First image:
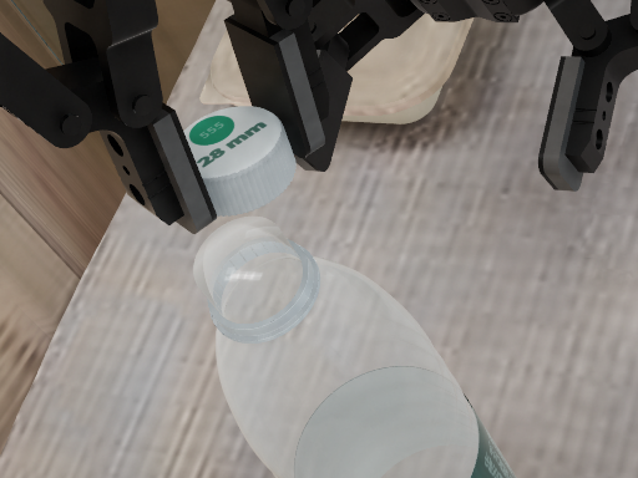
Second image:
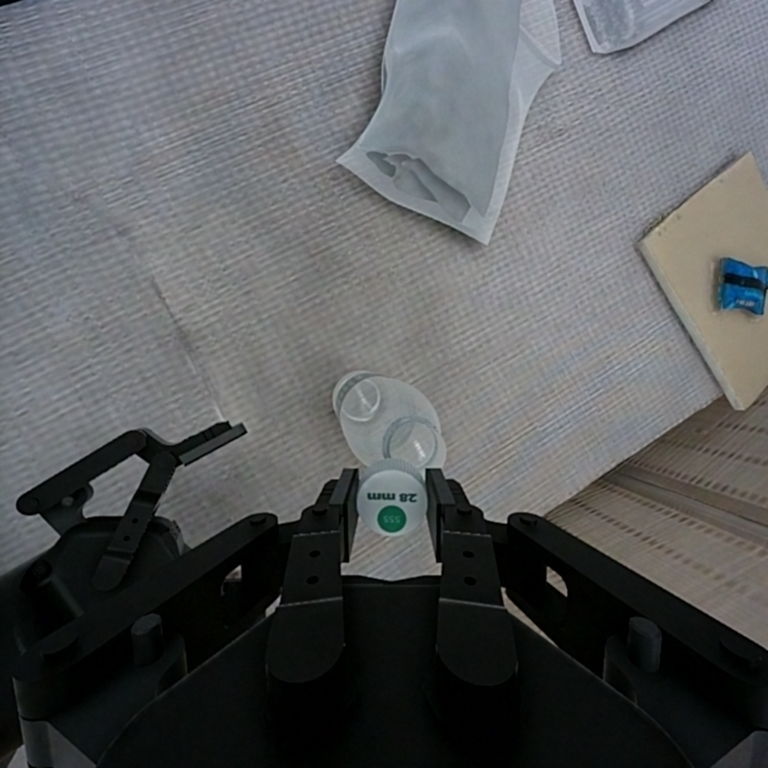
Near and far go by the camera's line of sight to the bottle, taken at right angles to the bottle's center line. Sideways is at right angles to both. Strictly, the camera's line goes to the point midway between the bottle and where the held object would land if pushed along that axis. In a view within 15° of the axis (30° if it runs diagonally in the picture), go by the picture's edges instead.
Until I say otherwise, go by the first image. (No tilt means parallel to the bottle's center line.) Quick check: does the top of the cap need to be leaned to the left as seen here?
Yes.
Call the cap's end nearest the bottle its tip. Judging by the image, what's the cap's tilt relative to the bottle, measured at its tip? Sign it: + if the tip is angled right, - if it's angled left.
-12°
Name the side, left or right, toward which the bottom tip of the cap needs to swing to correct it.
right
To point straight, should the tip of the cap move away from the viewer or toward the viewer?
away
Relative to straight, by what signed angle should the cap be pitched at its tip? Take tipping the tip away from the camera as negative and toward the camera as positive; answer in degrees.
-6°
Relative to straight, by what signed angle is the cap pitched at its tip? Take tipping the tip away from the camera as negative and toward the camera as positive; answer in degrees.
+6°
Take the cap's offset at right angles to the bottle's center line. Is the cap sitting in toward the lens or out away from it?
out
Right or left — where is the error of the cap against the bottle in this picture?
Right
